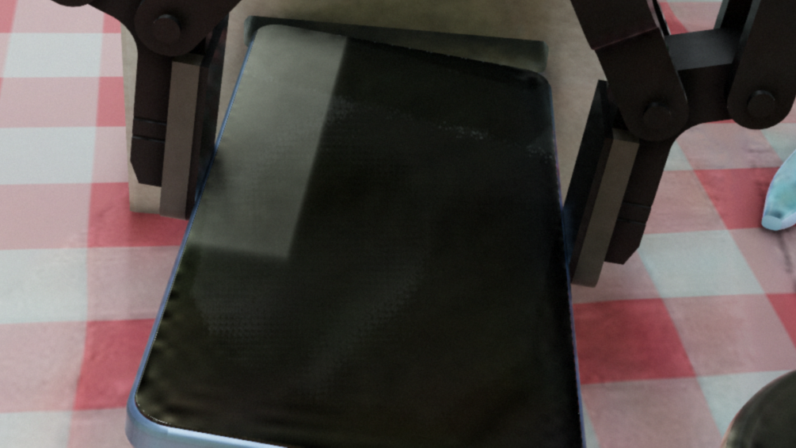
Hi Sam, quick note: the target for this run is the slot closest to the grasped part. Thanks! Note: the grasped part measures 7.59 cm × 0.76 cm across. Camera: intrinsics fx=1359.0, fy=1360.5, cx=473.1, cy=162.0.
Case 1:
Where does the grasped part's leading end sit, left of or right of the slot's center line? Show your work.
Leading end at (401, 57), slot at (396, 44)
Gap along the axis ≈ 1.1 mm
Pushed straight in, it lands at (402, 55)
Its miss has a component of 6.7 px right
Scale that way ≈ 3.93 px/mm
Offset = 6.7 / 3.93 = 1.7 mm
Answer: right

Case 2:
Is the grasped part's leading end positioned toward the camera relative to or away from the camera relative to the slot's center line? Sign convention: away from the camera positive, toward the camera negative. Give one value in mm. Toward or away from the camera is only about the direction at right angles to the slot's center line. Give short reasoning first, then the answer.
Leading end at (401, 57), slot at (396, 44)
Gap along the axis ≈ 1.1 mm
Pushed straight in, it lands at (402, 55)
Its miss has a component of 10.8 px away from the camera
Scale that way ≈ 3.47 px/mm
Offset = 10.8 / 3.47 = 3.1 mm
Answer: 3.1

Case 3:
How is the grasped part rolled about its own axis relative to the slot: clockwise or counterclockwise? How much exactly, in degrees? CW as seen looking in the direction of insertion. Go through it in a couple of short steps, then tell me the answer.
Across its leading end, its midline runs from (267, 33) to (534, 81)
Matched to the slot, that would run from (266, 46) to (536, 69)
So it's rolled about 6° clockwise
Answer: clockwise, 6°

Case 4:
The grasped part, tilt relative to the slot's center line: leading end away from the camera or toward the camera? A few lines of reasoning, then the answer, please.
Leading end at (401, 57)
50 mm back along its center line: (392, 148)
If it were straight, that would be at (390, 164)
The difference has a component of 15.1 px toward the camera
At about 3.77 px/mm, that's 15.1 / 3.77 = 4.0 mm
Its back end leans asin(4.0 / 50) = 5° that way, so its leading end points away from the camera
Answer: away

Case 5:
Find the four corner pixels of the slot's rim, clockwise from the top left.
(243, 14), (549, 41), (545, 73), (243, 47)

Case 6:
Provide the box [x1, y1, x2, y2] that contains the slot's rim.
[243, 14, 549, 73]

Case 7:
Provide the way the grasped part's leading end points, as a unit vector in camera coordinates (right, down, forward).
[0.00, -0.47, 0.88]
